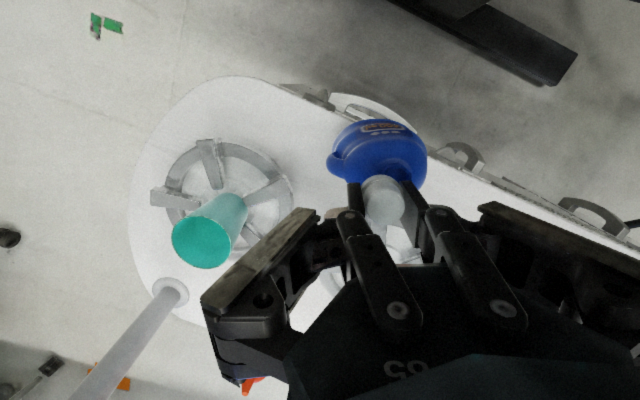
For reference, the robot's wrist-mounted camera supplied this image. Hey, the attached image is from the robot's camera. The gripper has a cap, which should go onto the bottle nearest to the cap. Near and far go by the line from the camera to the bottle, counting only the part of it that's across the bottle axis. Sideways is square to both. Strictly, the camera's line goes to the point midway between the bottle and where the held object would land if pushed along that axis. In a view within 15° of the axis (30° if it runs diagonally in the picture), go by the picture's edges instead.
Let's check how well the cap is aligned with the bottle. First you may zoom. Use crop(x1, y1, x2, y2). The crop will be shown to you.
crop(300, 130, 430, 260)
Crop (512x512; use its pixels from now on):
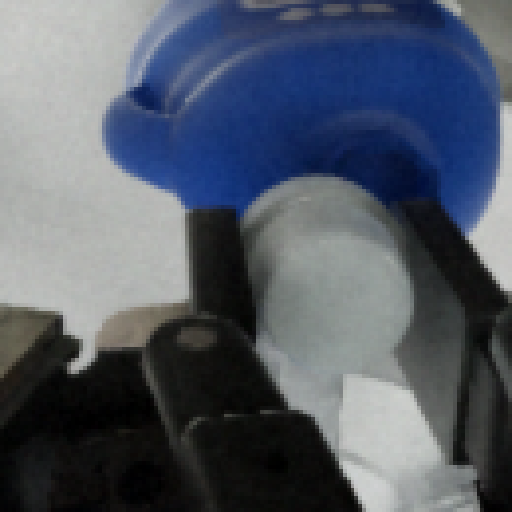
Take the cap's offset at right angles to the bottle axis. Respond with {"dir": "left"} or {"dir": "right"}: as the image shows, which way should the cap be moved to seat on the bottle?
{"dir": "right"}
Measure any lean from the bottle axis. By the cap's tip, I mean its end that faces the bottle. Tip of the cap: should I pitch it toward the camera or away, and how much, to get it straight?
Toward, 6°
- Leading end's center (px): (313, 259)
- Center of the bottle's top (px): (377, 203)
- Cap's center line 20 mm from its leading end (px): (333, 297)
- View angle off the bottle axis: 21°
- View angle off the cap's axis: 16°
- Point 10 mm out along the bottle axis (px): (390, 224)
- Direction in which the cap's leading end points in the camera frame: [0.06, -0.26, 0.96]
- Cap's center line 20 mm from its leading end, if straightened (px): (334, 312)
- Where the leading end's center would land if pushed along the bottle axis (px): (305, 238)
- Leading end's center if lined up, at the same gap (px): (389, 222)
